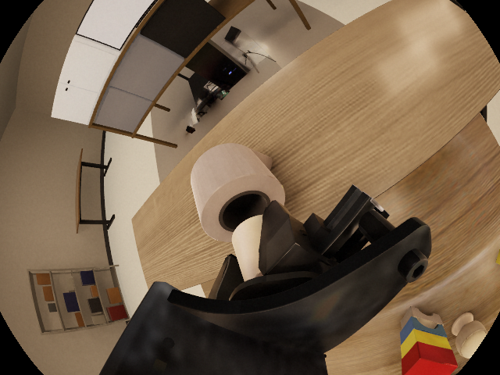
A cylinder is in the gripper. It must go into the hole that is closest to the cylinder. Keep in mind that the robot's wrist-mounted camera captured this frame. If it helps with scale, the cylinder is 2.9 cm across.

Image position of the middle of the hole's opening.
(245, 213)
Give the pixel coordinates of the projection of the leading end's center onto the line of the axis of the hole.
(258, 236)
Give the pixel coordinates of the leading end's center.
(257, 234)
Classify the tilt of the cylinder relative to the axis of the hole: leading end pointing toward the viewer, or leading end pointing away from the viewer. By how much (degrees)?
Away, 6 degrees
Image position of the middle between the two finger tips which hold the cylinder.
(265, 244)
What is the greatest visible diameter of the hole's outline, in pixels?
48 px
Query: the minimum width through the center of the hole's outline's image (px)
32 px
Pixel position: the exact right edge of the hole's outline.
(266, 201)
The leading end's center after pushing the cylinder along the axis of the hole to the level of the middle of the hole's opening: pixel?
(244, 210)
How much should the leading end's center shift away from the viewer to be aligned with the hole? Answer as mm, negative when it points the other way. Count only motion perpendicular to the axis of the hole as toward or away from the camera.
+2.4
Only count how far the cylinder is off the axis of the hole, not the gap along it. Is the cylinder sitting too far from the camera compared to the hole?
No
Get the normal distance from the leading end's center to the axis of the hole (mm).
2.4 mm
